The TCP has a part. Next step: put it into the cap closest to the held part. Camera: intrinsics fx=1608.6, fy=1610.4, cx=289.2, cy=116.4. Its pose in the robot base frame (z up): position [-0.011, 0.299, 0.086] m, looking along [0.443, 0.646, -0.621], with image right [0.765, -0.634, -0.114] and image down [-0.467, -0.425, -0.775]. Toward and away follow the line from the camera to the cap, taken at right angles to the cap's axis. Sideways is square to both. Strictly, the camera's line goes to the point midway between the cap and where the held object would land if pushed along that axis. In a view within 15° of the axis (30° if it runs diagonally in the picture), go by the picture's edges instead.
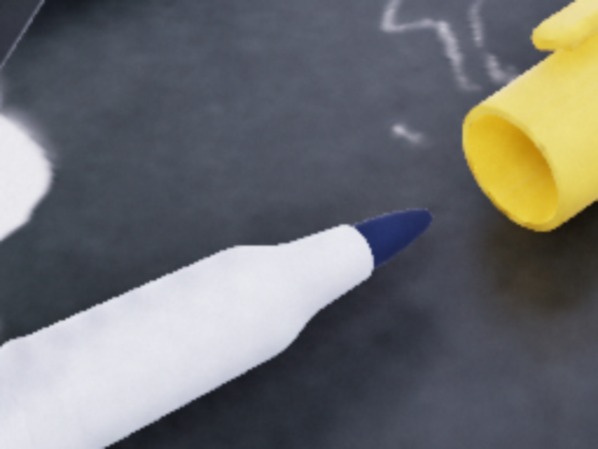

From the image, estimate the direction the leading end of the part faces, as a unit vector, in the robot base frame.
[0.98, 0.01, -0.19]

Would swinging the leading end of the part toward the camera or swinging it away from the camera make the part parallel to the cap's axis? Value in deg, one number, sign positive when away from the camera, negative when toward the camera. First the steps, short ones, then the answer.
If it were straight, the part would be seen about 62° from end-on
It's seen about 53° from end-on
Its tail end leans 62 - 53 = 9° toward the camera, so its leading end points away from the camera
So: -9

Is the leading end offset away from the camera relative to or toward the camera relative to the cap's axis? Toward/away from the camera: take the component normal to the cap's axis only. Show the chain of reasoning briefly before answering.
Leading end at (430, 215), cap at (511, 169)
Gap along the axis ≈ 6.8 mm
Pushed straight in, it lands at (494, 170)
Its miss has a component of 14.5 px away from the camera
Scale that way ≈ 6.92 px/mm
Offset = 14.5 / 6.92 = 2.1 mm
So: away

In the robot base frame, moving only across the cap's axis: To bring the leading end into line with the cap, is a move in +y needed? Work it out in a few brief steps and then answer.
Move down in the image ≈ 0.7 mm, along [0.00, -0.77, -0.64]
Move away from the camera ≈ -2.1 mm, along [0.00, 0.64, -0.77]
y: 0.7 × -0.77 + -2.1 × 0.64 = -1.9 mm
So: no

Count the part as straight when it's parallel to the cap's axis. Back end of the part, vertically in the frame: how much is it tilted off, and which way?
7°, up

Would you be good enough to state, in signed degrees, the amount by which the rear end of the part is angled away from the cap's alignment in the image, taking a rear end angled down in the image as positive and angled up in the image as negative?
-7°

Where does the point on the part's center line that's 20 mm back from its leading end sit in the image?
(216, 319)

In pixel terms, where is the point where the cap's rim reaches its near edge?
(539, 150)

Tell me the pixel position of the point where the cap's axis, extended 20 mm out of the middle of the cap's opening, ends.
(309, 309)

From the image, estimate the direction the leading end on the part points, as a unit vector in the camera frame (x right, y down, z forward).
[0.77, -0.32, 0.56]

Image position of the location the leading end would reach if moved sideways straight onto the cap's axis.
(446, 214)
